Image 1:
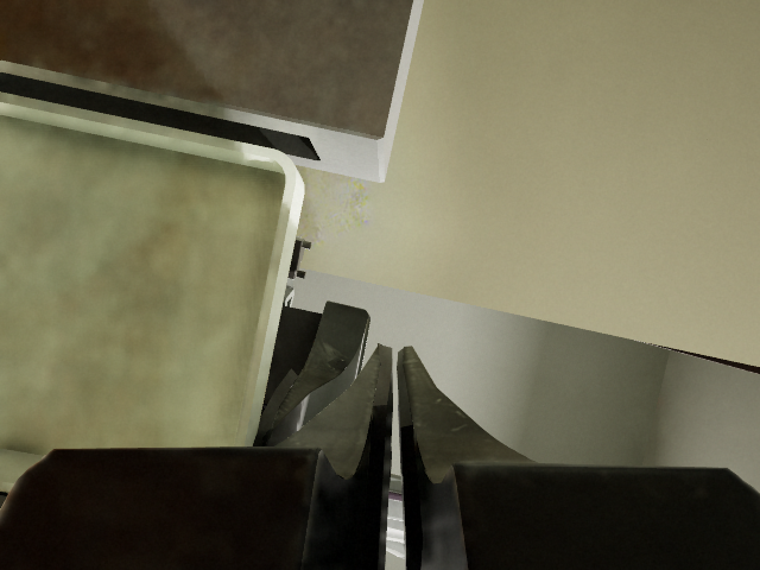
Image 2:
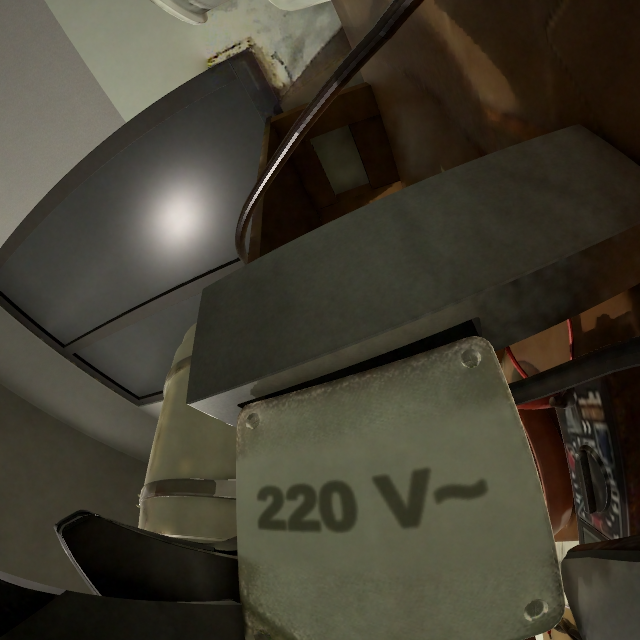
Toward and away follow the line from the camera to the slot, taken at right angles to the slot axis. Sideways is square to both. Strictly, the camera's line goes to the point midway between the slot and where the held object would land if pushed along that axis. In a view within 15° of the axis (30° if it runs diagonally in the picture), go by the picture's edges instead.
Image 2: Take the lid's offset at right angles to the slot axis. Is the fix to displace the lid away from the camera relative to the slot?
Yes
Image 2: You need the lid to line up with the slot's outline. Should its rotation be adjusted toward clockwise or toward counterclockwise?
It should be adjusted toward counterclockwise.
